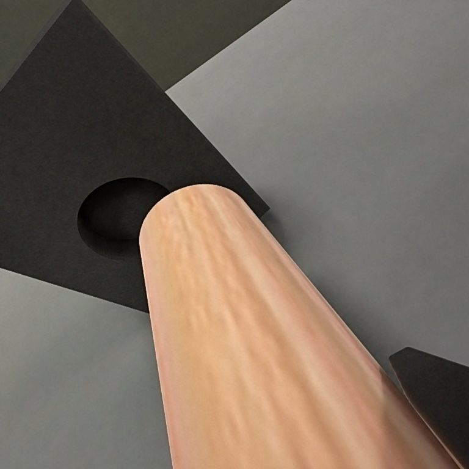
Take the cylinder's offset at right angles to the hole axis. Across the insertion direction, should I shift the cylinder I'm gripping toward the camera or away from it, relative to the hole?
I should shift it away from the camera.

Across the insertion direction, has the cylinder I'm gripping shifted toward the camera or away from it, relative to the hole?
It has shifted toward the camera.

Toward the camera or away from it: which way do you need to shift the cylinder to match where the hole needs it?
Away

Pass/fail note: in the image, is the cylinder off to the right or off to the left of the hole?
Off to the right

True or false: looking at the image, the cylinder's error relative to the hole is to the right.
True

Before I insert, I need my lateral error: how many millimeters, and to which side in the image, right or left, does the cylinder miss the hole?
22.4 mm, right

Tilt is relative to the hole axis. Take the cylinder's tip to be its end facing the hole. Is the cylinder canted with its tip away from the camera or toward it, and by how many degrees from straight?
Tip away from the camera, 2°

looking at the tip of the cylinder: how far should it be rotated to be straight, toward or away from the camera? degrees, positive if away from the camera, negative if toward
-2°

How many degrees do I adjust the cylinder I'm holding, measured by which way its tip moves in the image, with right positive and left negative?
-4°
